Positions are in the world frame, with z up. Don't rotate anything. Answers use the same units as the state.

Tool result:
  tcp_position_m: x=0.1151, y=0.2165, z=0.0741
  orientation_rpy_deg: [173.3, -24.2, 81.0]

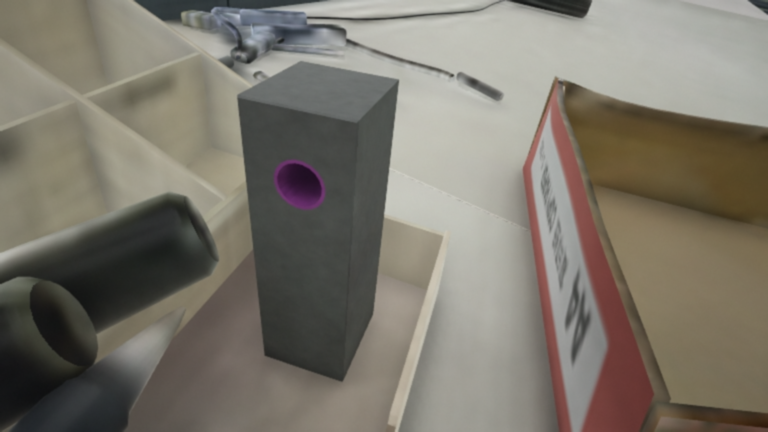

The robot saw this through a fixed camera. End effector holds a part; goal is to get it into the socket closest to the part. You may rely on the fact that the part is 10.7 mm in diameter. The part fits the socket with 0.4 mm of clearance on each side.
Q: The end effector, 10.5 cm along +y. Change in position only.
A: x=0.0000, y=0.1050, z=0.0000
